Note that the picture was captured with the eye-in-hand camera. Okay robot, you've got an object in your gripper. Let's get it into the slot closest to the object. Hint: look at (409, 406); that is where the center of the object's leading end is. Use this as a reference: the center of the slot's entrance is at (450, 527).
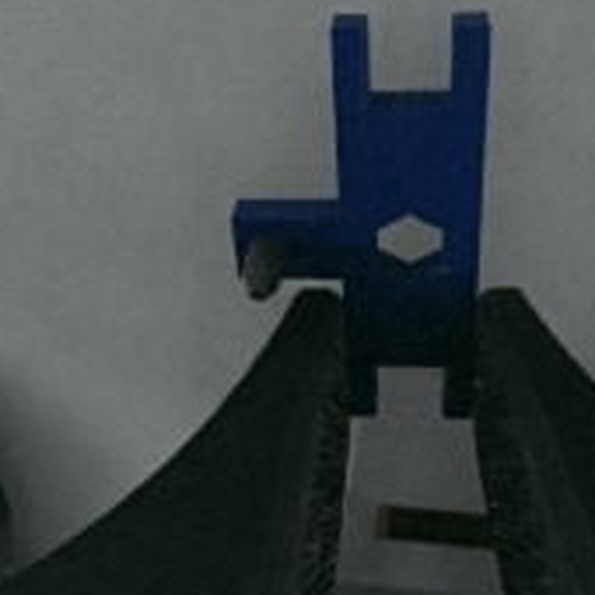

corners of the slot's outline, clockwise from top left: (389, 507), (513, 518), (515, 550), (385, 537)
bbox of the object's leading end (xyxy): [348, 392, 471, 420]
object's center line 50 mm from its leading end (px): (410, 110)
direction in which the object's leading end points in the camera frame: [0.04, 0.87, 0.50]
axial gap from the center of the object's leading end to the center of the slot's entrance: 19.2 mm
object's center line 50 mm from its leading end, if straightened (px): (410, 83)
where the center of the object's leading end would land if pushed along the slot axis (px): (409, 509)
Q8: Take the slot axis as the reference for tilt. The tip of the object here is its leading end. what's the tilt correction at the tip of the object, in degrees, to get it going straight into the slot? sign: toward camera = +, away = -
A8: +11°
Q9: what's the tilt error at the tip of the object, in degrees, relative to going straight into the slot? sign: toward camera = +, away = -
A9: -11°
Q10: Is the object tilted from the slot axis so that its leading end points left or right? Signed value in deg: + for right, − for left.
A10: 0
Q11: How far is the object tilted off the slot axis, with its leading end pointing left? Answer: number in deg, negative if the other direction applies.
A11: 0
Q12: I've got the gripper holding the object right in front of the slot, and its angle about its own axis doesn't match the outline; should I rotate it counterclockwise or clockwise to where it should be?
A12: Rotate it 5° clockwise.
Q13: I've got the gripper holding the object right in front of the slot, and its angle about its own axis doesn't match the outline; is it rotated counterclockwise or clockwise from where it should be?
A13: It's rotated 5° counterclockwise from where it should be.
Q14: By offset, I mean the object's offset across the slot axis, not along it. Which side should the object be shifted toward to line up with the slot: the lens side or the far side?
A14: the lens side
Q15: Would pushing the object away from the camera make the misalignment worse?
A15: Yes
